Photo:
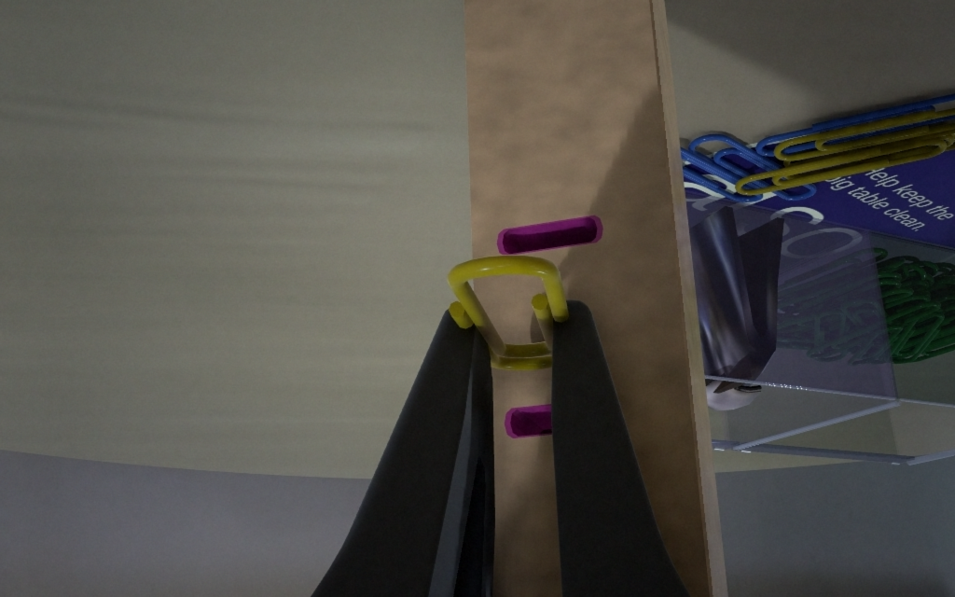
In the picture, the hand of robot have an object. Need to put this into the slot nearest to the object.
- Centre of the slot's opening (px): (560, 418)
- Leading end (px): (534, 364)
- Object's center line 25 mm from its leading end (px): (516, 326)
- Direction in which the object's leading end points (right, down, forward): [0.13, 0.22, 0.97]
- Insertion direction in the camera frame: [0.30, 0.30, 0.90]
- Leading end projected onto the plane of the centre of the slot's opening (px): (538, 368)

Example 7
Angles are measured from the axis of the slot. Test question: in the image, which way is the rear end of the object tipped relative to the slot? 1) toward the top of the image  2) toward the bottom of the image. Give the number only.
2

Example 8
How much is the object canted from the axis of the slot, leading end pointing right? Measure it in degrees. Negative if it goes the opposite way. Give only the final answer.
-10

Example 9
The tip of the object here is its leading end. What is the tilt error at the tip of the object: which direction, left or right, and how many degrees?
Left, 10°

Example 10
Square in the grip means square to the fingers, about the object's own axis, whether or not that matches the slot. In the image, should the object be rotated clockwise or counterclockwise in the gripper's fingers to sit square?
clockwise

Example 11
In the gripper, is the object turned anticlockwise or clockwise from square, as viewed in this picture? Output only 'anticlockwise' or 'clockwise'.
anticlockwise

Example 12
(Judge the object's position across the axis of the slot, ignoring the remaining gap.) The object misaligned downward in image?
No
